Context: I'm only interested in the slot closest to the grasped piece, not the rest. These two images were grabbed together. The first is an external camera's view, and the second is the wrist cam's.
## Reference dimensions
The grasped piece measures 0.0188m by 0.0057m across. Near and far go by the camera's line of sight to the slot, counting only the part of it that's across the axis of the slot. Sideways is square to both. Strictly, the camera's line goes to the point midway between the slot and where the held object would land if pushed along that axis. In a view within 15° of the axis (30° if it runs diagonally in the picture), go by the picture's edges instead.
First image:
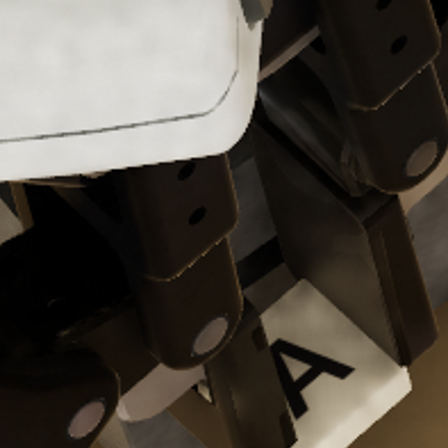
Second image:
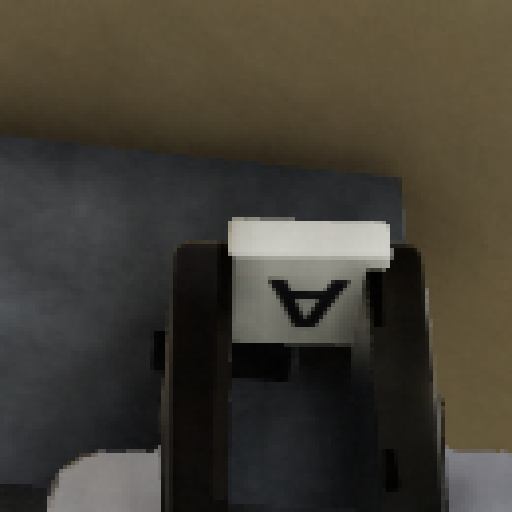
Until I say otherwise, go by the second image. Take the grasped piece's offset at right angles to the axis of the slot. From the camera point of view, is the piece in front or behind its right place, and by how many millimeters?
Behind, 2.7 mm

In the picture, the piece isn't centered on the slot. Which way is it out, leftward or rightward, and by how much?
Rightward, 8.8 mm

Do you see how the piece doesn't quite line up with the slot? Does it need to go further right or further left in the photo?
It needs to go further left.

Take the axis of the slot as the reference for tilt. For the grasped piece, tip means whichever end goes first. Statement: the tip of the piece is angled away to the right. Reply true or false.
true

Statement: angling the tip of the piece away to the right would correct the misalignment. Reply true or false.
false
